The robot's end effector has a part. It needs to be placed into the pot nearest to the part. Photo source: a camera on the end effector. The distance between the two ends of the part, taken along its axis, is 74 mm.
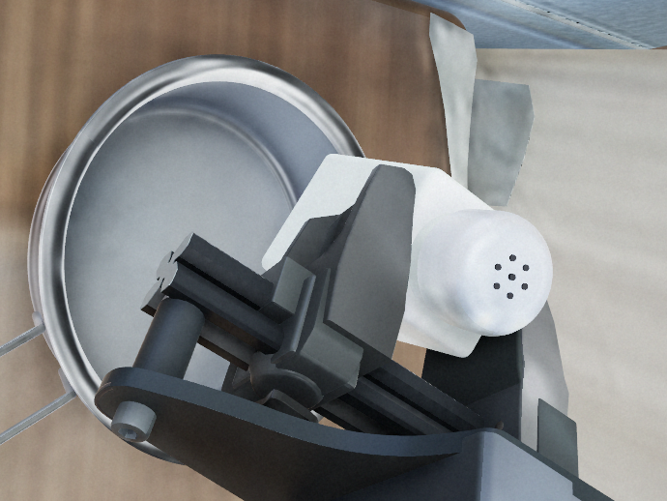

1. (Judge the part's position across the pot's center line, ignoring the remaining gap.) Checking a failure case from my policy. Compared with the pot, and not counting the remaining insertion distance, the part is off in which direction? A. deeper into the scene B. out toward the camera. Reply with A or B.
A

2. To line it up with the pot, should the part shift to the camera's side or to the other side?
the camera's side

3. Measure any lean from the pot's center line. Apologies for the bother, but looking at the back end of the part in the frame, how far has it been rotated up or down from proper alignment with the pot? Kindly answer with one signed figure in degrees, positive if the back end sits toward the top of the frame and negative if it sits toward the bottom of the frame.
-5°

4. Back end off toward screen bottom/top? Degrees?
Toward screen bottom, 5°

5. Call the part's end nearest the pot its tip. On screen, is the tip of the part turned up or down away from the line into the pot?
up

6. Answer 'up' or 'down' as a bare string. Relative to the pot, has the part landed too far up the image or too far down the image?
up

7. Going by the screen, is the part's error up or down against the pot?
The error is up on the screen.

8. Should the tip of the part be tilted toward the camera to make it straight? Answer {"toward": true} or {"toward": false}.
{"toward": true}

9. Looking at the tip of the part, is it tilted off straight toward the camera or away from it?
Away

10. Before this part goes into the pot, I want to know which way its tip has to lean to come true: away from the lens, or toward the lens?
Toward the lens
